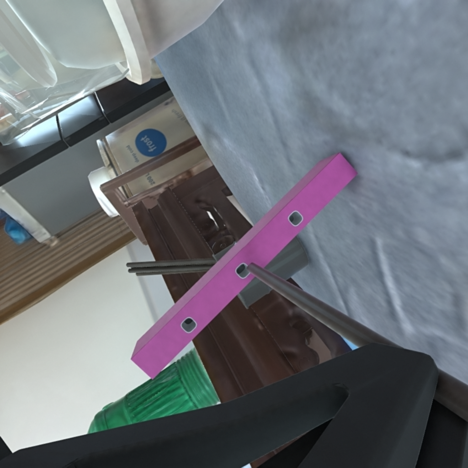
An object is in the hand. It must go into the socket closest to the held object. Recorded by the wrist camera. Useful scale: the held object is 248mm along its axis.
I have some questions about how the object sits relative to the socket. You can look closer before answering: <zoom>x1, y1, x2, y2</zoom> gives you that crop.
<zoom>200, 210, 300, 310</zoom>
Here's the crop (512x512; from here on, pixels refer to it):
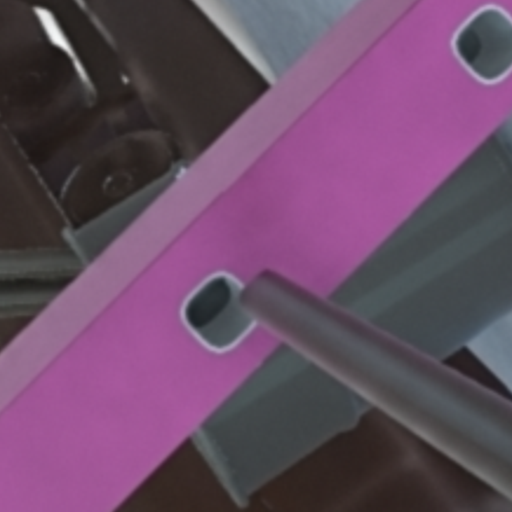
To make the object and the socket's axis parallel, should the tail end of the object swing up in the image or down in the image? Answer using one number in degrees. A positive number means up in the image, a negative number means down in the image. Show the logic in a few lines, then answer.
Leading end at [265, 296]
50 mm back along its center line: [391, 375]
If it were straight, that would be at [380, 371]
The difference has a component of 3.9 px down in the image
At about 11.42 px/mm, that's 3.9 / 11.42 = 0.3 mm
Its tail end leans asin(0.3 / 50) = 0° that way
So: 0
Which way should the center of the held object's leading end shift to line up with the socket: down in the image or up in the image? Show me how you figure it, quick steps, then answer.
Leading end at [265, 296], socket at [220, 312]
Gap along the axis ≈ 8.1 mm
Pushed straight in, it lands at [251, 288]
Its miss has a component of 23.6 px up in the image
Scale that way ≈ 8.41 px/mm
Offset = 23.6 / 8.41 = 2.8 mm
So: Down
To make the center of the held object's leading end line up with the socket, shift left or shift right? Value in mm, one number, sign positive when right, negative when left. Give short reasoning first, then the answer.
Leading end at [265, 296], socket at [220, 312]
Gap along the axis ≈ 8.1 mm
Pushed straight in, it lands at [251, 288]
Its miss has a component of 31.2 px right
Scale that way ≈ 8.34 px/mm
Offset = 31.2 / 8.34 = 3.7 mm
So: -3.7
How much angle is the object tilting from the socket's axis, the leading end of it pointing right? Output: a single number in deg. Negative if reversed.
-1
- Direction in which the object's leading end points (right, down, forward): [-0.17, -0.04, 0.98]
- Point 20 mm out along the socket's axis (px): [253, 338]
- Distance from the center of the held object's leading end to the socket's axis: 4.7 mm
